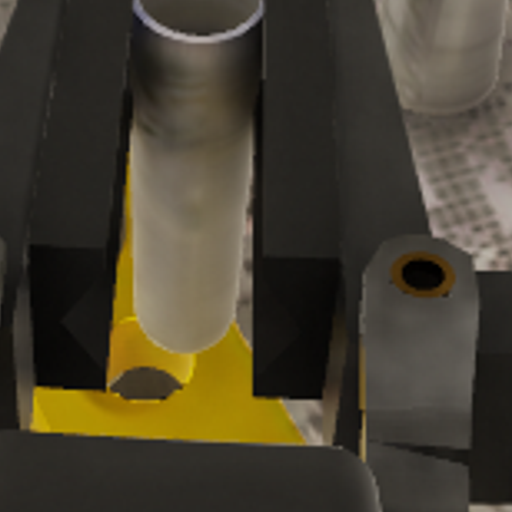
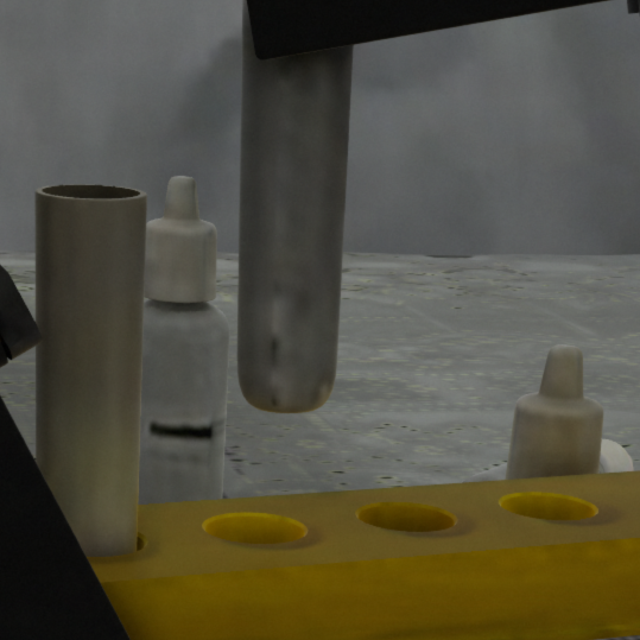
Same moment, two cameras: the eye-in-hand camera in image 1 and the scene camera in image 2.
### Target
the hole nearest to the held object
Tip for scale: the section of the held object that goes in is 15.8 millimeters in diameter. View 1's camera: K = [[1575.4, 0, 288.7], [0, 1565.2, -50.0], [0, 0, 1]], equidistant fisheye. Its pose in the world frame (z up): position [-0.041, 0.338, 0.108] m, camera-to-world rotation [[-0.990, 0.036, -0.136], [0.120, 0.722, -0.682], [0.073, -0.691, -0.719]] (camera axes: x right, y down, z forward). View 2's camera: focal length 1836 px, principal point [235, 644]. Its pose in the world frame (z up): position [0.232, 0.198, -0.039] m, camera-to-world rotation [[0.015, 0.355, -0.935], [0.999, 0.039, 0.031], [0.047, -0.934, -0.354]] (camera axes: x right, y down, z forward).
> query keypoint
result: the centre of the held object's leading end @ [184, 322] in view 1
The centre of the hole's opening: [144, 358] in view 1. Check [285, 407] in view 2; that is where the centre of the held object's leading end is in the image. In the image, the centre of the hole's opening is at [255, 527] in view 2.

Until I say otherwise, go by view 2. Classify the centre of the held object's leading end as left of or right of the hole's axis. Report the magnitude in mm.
3.8 mm right
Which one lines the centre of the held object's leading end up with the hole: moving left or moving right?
left
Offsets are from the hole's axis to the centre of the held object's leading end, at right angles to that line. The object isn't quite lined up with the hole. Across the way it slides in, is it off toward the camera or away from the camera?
away
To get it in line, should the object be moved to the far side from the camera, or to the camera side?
To the camera side, 6.2 mm.
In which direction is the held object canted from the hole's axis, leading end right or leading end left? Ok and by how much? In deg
1° right
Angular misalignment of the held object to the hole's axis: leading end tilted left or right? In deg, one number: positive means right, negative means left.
1
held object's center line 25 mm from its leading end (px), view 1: [188, 232]
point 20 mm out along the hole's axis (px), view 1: [143, 297]
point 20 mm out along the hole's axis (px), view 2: [261, 405]
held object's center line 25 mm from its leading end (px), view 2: [290, 248]
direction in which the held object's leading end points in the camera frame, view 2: [-0.02, 0.94, 0.35]
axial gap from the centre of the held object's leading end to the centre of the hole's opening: 18.4 mm
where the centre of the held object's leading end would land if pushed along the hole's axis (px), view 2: [279, 517]
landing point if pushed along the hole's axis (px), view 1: [182, 377]
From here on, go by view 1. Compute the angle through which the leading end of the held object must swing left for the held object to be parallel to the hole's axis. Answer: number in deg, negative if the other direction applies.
0
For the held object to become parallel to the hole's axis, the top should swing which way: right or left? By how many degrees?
0°
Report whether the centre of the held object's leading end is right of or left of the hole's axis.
right
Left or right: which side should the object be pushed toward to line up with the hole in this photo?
left
